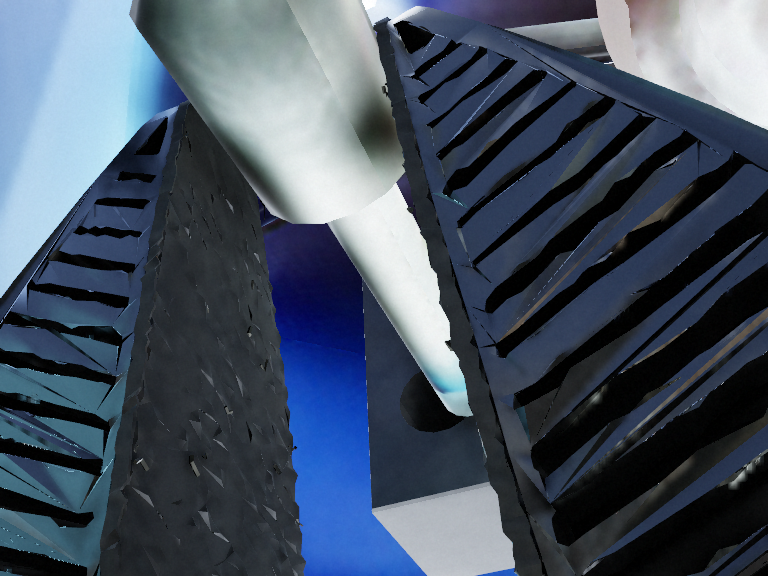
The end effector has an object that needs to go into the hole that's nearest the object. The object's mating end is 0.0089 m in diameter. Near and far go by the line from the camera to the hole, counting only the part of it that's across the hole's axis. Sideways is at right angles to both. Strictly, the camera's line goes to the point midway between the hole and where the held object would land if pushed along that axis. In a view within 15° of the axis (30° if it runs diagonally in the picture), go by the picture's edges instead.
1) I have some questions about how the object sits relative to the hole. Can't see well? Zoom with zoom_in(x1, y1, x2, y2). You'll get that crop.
zoom_in(300, 230, 600, 530)
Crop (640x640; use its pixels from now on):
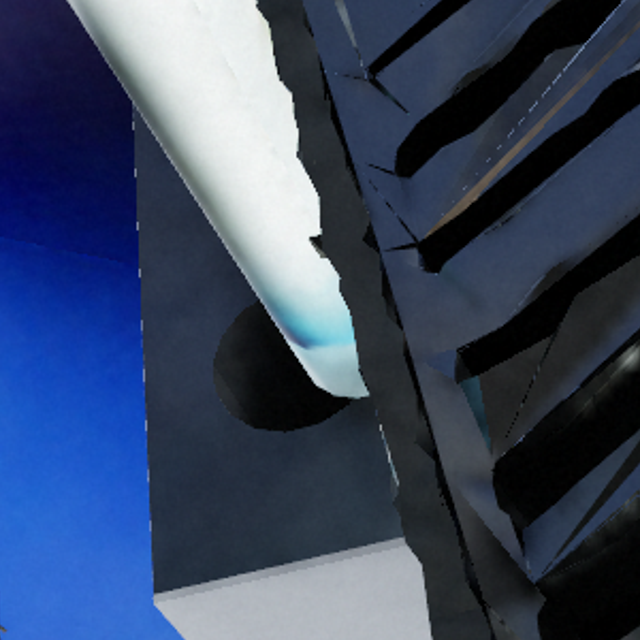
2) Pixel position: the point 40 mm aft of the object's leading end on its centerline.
x=166, y=5
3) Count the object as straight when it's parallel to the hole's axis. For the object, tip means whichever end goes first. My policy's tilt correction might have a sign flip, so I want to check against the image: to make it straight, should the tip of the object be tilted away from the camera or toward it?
The tip should be tilted toward the camera.
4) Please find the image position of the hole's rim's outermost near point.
x=327, y=420
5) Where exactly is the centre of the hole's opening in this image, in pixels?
x=293, y=355
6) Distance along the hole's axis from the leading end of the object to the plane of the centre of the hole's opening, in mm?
2.7 mm
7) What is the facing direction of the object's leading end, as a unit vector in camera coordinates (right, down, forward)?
[0.35, 0.57, 0.74]
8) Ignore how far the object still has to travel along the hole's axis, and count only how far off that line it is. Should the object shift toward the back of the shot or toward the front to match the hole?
Toward the back
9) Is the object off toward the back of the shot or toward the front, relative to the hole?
Toward the front
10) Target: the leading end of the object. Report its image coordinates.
x=359, y=343
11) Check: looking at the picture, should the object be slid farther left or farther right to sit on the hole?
Farther left
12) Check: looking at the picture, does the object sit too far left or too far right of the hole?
Too far right
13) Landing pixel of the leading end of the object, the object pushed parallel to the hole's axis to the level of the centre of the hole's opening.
x=369, y=362
